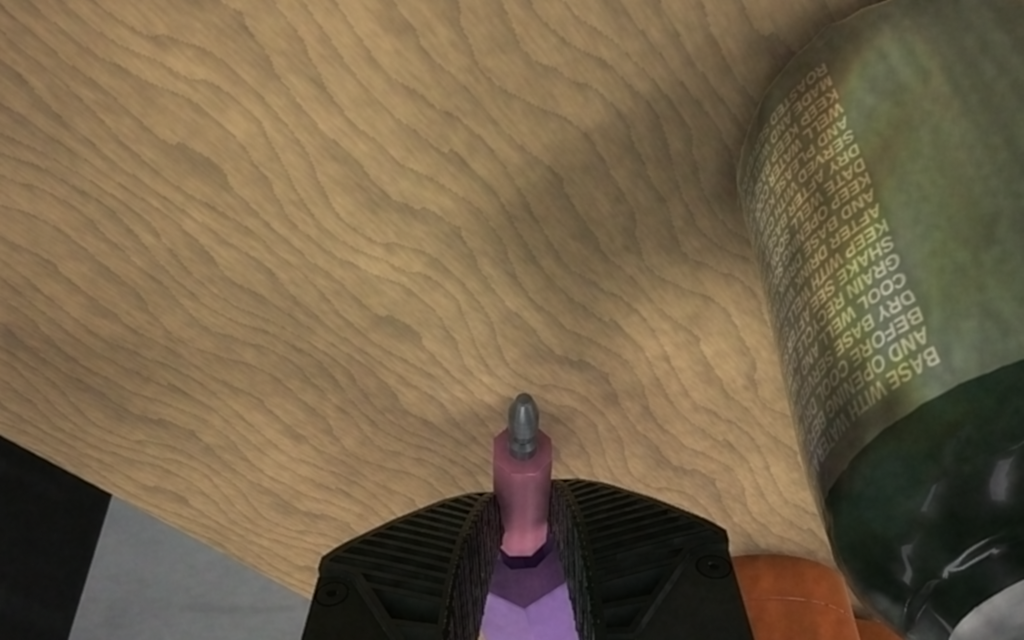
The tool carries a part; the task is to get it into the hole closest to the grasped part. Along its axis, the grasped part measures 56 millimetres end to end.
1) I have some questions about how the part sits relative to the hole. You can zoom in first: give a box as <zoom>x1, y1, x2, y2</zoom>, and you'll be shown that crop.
<zoom>440, 410, 630, 600</zoom>
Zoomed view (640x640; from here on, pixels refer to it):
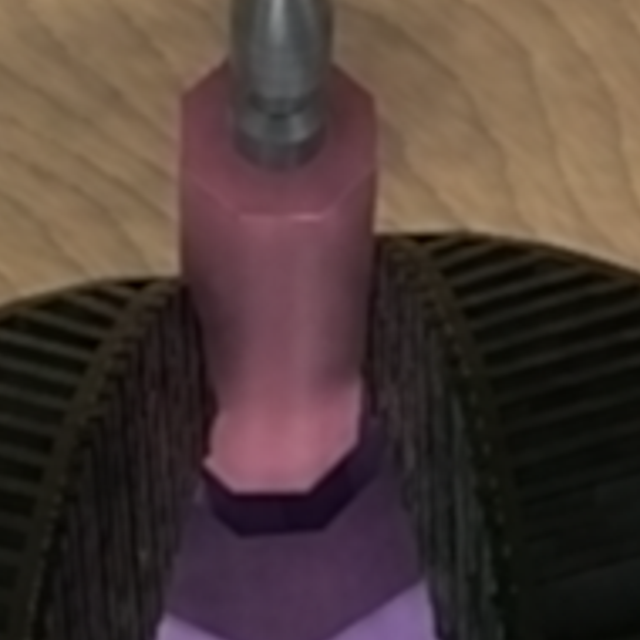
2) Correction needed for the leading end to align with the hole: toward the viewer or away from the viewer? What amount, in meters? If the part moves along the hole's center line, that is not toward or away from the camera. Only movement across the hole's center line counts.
0.0003 m toward
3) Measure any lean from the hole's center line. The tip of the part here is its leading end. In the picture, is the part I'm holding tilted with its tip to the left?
Yes
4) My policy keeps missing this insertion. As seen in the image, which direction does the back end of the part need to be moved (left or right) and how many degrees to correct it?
Left, 8 degrees
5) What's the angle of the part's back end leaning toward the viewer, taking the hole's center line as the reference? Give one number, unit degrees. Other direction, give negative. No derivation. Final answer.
5
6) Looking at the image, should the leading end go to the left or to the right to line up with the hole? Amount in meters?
0.0001 m right
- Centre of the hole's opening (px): [279, 443]
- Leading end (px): [268, 411]
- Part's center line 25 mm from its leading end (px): [274, 235]
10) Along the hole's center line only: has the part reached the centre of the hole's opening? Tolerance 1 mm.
No
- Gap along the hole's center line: 0.0040 m
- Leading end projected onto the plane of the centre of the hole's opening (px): [276, 439]
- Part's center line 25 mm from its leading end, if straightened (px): [213, 220]
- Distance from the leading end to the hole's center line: 0.0004 m
